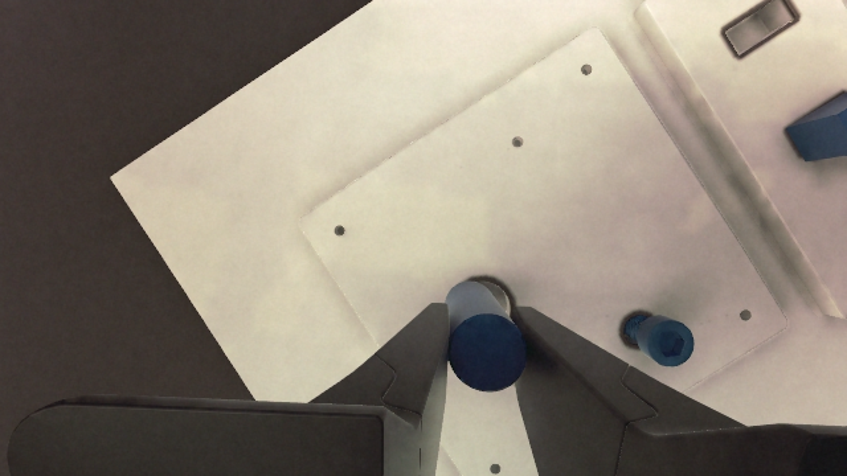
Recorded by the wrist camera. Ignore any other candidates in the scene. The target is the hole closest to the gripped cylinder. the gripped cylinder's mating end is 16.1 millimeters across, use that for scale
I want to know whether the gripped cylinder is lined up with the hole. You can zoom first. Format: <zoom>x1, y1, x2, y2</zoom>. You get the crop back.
<zoom>400, 240, 550, 390</zoom>
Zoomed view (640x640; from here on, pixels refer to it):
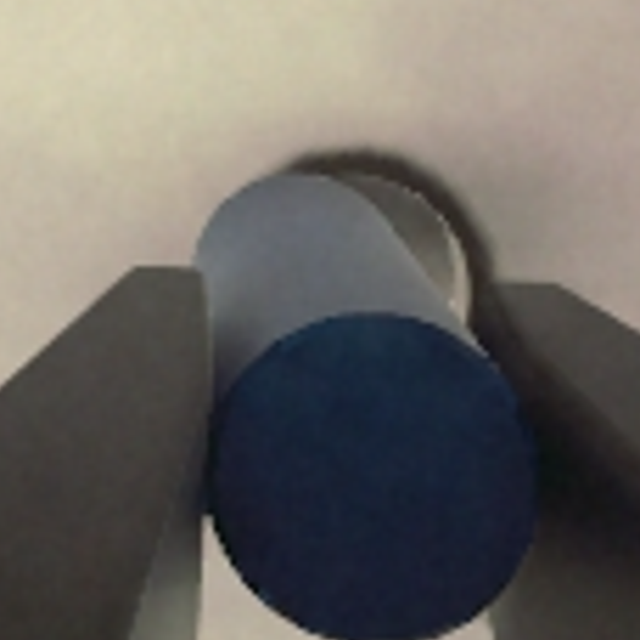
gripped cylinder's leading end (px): x=298, y=282
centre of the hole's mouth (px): x=349, y=297
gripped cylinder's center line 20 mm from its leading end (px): x=322, y=344
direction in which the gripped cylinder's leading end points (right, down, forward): [0.03, -0.04, 1.00]
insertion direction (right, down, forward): [0.02, -0.03, 1.00]

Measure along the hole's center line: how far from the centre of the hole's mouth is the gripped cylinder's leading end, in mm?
Hard to tell when looking along the axis: roughly 1 to 16 mm. A look from the side would help.
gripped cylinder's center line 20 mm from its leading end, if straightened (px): x=323, y=342
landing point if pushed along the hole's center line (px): x=294, y=274
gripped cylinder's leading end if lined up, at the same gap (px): x=353, y=305

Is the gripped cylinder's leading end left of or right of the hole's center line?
left

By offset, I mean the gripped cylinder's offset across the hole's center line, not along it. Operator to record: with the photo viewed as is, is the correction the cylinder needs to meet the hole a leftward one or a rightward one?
Rightward

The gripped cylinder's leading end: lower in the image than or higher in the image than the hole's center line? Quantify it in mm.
1.6 mm higher
